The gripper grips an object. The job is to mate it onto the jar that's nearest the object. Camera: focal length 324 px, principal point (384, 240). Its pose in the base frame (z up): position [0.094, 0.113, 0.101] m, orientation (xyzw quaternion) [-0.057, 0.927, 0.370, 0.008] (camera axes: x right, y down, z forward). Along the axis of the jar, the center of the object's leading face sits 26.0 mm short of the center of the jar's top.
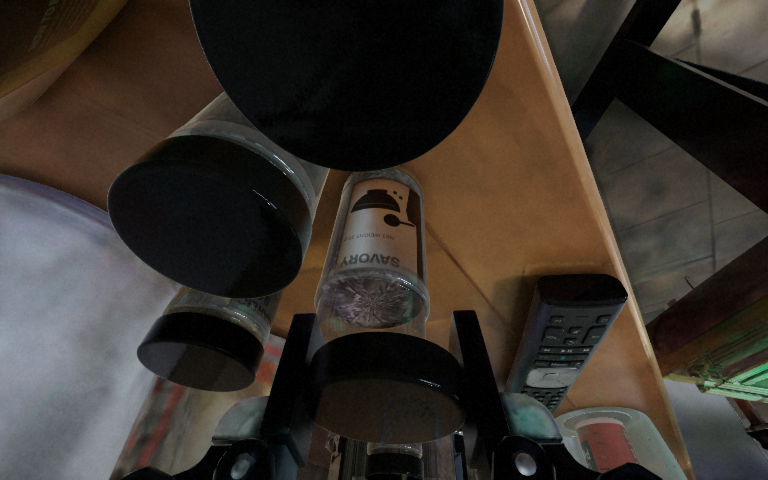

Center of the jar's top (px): (371, 312)
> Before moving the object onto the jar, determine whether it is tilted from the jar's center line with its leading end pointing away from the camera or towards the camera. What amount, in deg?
Away, 3°
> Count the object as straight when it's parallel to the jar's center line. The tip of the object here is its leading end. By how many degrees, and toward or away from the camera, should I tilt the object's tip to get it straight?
3 degrees, toward the camera.
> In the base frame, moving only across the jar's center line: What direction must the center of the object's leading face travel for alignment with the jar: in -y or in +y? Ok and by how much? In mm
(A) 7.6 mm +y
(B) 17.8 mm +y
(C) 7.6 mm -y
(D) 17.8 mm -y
A
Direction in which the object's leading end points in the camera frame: [0.07, -0.65, 0.76]
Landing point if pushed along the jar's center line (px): (389, 302)
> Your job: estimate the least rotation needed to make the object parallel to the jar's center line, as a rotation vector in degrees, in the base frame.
[-3, -1, 0]
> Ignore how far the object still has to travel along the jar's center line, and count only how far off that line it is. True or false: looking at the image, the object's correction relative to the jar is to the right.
False
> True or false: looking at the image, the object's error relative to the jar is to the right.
True
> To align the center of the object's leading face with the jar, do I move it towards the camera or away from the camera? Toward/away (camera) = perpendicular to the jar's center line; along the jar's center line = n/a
Away
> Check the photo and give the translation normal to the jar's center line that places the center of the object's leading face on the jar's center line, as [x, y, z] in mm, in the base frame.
[6.0, 7.6, 0.0]
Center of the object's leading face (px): (385, 374)
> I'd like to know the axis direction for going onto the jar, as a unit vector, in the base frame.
[0.00, 0.00, -1.00]
